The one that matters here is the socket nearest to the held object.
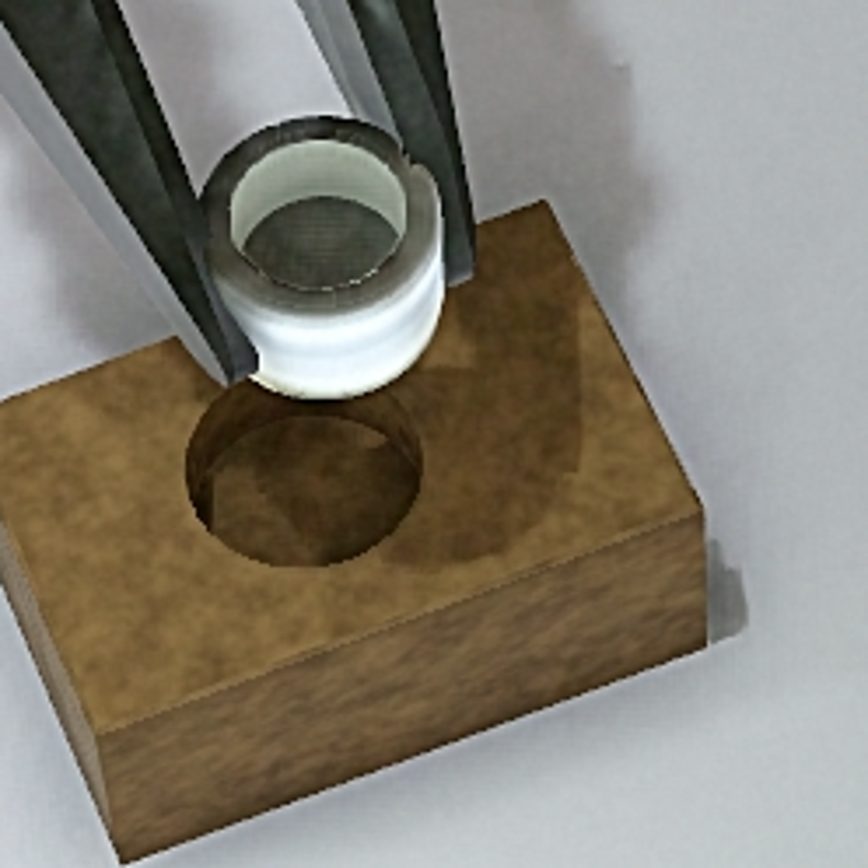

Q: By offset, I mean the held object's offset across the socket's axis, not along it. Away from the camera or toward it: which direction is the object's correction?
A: Away from the camera.
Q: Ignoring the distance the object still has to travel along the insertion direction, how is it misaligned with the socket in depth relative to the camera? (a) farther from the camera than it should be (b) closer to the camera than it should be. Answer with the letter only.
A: b
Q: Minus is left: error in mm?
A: 2.7 mm
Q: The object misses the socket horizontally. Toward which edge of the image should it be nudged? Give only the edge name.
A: left
